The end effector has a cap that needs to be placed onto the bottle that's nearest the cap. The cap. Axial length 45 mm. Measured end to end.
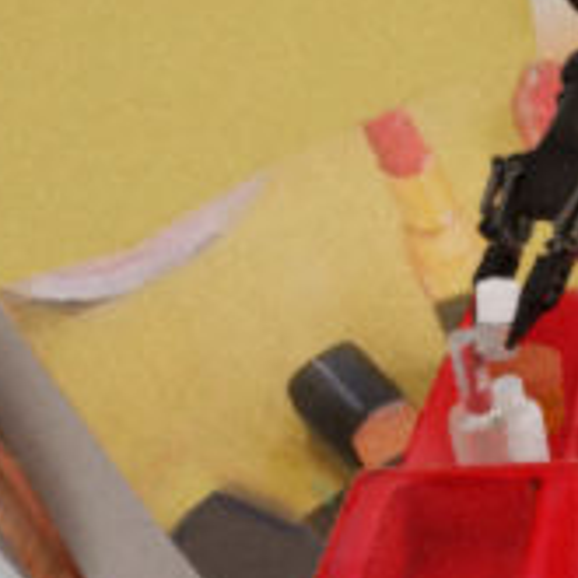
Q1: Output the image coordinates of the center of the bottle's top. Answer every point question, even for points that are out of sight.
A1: (505, 384)
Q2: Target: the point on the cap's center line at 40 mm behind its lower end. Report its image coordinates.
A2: (498, 291)
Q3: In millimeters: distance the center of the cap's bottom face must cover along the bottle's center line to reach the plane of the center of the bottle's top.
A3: Unclear from this far: probably 0 to 40 mm. A closer look would settle it.
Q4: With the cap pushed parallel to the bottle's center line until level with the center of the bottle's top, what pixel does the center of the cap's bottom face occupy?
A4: (502, 386)
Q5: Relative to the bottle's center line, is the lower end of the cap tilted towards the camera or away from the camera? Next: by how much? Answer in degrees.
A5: towards, 11 degrees
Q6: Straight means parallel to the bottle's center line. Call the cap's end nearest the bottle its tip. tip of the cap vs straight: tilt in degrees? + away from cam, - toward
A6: -11°
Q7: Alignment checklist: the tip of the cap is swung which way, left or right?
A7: left
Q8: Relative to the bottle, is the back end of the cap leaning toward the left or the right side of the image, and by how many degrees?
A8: Toward the right side, 11 degrees
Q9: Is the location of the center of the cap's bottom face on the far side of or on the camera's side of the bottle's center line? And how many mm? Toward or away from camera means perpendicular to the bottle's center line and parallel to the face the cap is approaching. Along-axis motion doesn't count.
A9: Unclear from this view: probably between 12.0 mm to the camera's side and 4.0 mm to the far side. A closer look or another angle would help.
